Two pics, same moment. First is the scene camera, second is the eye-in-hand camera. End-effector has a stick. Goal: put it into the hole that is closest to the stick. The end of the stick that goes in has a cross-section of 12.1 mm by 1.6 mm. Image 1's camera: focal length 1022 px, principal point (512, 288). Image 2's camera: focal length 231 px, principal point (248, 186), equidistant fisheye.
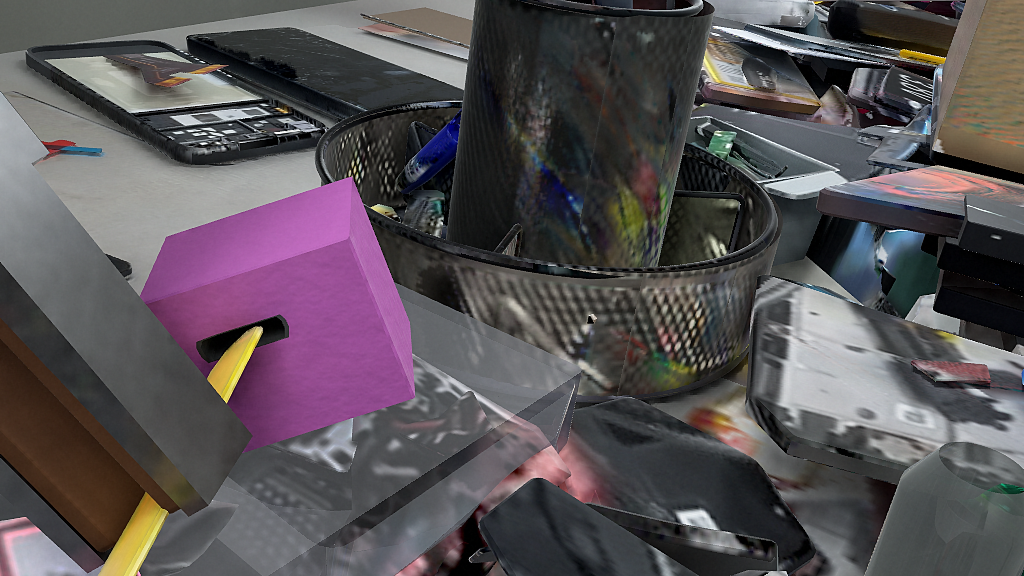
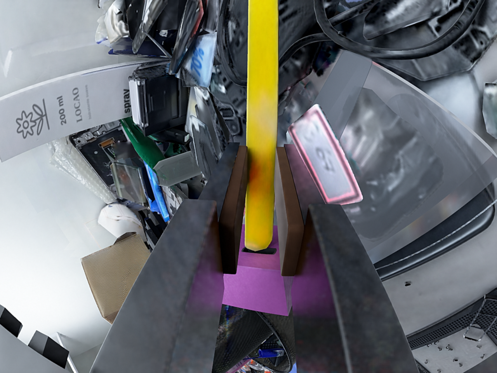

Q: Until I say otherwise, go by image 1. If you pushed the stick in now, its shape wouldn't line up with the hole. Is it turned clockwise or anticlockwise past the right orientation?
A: It's turned anticlockwise past it.
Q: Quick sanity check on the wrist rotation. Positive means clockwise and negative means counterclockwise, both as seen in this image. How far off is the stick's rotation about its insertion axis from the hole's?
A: -26°
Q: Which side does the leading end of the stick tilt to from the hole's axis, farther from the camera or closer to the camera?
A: closer
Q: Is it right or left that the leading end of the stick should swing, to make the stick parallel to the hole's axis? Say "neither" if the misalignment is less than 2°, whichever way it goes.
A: left
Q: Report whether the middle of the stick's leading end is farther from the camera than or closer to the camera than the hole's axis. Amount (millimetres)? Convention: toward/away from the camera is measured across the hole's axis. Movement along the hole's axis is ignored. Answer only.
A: closer, 1 mm
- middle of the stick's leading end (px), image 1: (245, 336)
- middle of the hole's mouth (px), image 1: (243, 338)
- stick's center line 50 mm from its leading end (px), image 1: (132, 540)
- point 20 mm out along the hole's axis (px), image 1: (229, 401)
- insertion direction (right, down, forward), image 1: [-0.12, -0.44, 0.89]
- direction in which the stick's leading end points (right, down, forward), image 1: [0.07, -0.50, 0.86]
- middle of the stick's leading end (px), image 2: (257, 250)
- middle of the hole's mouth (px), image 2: (258, 250)
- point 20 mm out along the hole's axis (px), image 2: (251, 211)
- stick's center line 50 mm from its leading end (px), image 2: (260, 139)
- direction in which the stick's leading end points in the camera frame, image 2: [-0.01, 0.91, 0.40]
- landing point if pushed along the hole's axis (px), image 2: (257, 250)
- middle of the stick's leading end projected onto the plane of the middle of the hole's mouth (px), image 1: (245, 336)
